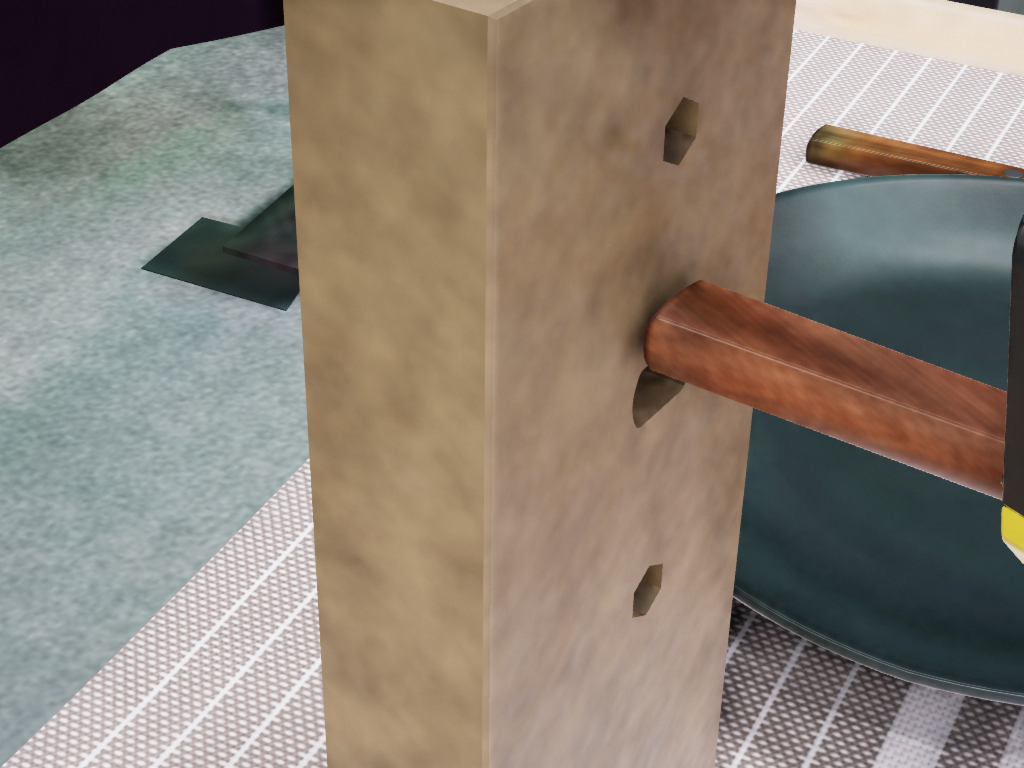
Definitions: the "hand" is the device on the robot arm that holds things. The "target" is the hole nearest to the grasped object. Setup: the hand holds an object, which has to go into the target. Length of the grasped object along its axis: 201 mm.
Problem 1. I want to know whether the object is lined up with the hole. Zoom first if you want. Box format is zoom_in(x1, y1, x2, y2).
zoom_in(504, 150, 1024, 670)
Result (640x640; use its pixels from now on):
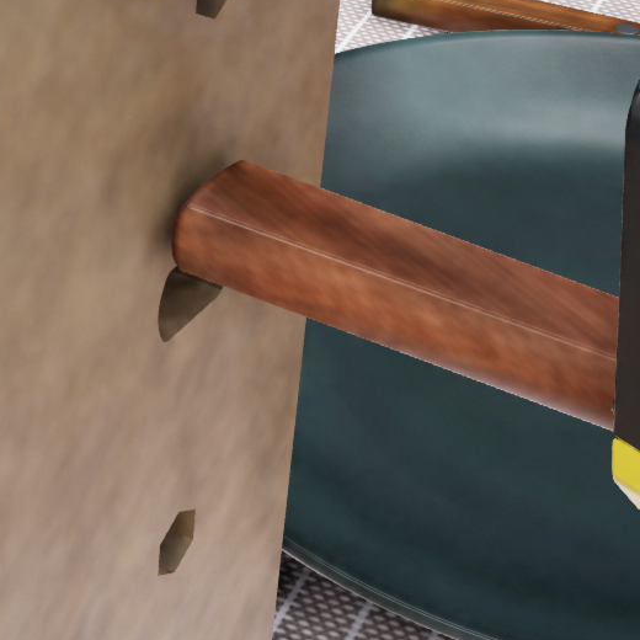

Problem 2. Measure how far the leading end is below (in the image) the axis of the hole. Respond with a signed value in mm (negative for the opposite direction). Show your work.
Leading end at (194, 208), hole at (195, 283)
Gap along the axis ≈ 0.6 mm
Pushed straight in, it lands at (190, 206)
Its miss has a component of 70.0 px up in the image
Scale that way ≈ 8.25 px/mm
Offset = 70.0 / 8.25 = 8.5 mm
Final answer: -8.5

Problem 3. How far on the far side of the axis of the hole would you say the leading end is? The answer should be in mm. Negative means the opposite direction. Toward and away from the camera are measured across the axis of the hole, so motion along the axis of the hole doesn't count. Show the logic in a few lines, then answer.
Leading end at (194, 208), hole at (195, 283)
Gap along the axis ≈ 0.6 mm
Pushed straight in, it lands at (190, 206)
Its miss has a component of 31.5 px toward the camera
Scale that way ≈ 3.34 px/mm
Offset = 31.5 / 3.34 = 9.4 mm
Final answer: -9.4

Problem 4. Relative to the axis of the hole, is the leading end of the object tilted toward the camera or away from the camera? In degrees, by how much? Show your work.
Leading end at (194, 208)
50 mm back along its center line: (589, 351)
If it were straight, that would be at (589, 350)
The difference has a component of 0.1 px away from the camera
At about 2.26 px/mm, that's 0.1 / 2.26 = 0.0 mm
Its back end leans asin(0.0 / 50) = 0° that way
Final answer: 0°
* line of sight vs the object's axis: 66°
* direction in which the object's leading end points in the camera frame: [-0.82, -0.33, 0.46]
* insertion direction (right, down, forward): [-0.82, -0.33, 0.47]
